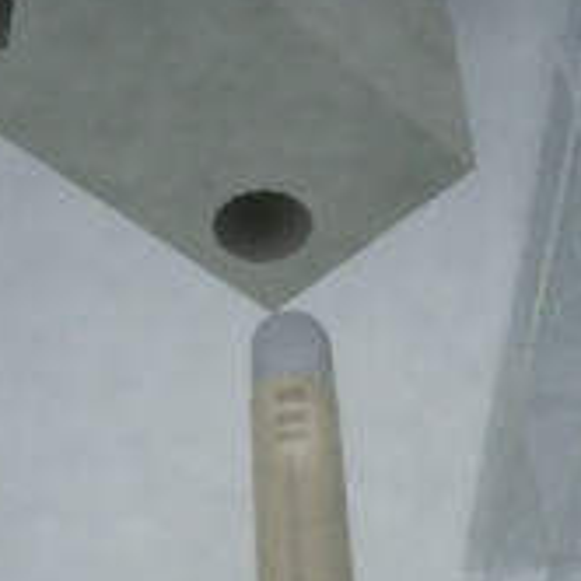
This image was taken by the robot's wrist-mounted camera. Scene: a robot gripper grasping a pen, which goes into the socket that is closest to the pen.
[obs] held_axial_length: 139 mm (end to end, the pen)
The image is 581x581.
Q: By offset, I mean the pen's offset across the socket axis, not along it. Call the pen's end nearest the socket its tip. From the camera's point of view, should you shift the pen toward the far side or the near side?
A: The near side
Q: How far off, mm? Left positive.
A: -2.5 mm
